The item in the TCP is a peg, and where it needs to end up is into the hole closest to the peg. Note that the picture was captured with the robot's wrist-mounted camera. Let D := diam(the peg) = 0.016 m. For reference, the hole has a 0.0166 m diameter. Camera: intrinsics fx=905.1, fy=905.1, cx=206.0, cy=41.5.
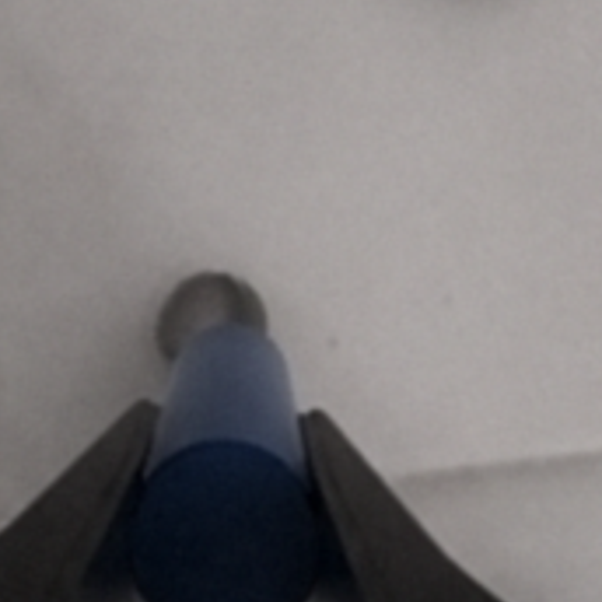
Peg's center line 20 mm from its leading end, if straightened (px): (273, 429)
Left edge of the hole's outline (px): (155, 332)
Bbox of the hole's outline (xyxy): [156, 272, 266, 388]
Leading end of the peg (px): (231, 382)
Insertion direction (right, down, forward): [-0.21, 0.10, 0.97]
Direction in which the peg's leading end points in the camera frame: [0.04, 0.11, 0.99]
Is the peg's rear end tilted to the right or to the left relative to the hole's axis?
Left
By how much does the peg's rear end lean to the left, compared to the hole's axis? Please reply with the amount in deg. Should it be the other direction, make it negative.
+14.5
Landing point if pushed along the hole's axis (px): (211, 361)
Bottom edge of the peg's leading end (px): (231, 444)
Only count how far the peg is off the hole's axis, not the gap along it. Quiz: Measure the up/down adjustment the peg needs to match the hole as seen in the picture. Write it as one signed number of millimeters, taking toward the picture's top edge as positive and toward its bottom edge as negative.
+4.5 mm
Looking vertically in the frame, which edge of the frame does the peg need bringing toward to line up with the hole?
The top edge
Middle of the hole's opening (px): (212, 329)
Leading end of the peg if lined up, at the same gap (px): (231, 348)
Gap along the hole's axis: 11.9 mm
